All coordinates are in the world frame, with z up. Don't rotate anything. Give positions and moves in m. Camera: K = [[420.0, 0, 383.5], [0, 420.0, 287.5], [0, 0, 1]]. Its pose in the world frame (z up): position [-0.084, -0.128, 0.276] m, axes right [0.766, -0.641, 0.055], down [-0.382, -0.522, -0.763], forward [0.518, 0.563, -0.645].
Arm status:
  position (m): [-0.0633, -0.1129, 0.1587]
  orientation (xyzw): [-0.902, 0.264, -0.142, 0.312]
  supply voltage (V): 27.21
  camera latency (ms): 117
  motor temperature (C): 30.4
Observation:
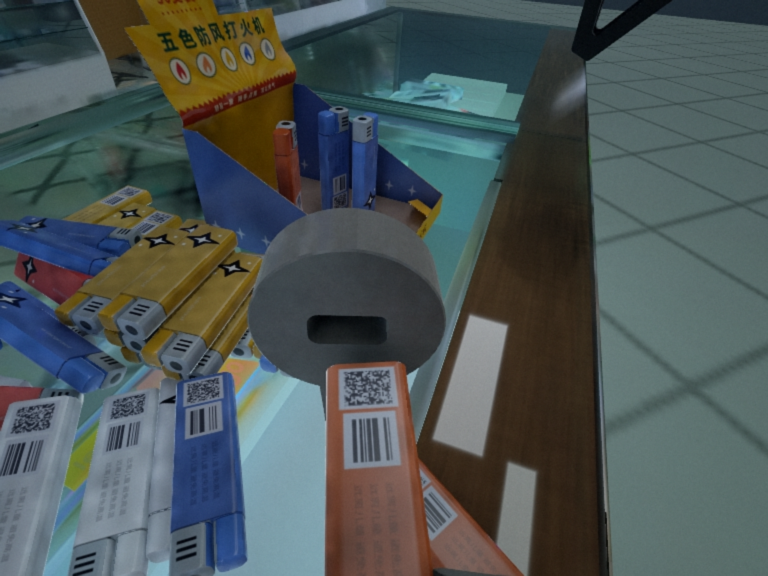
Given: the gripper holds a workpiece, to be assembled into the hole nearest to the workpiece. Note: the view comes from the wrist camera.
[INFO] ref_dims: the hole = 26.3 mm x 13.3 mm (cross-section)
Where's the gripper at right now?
[-0.0633, -0.1129, 0.1587]

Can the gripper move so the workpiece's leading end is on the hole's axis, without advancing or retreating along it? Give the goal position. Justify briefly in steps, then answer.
Now at [-0.0633, -0.1129, 0.1587]
Move by [-0.0048, 0.0038, 0.0085]
x: -0.0633 - 0.0048 = -0.0681
y: -0.1129 + 0.0038 = -0.1091
z: 0.1587 + 0.0085 = 0.1672
So: [-0.0681, -0.1091, 0.1672]

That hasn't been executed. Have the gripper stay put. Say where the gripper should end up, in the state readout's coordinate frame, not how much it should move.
[-0.0633, -0.1129, 0.1587]
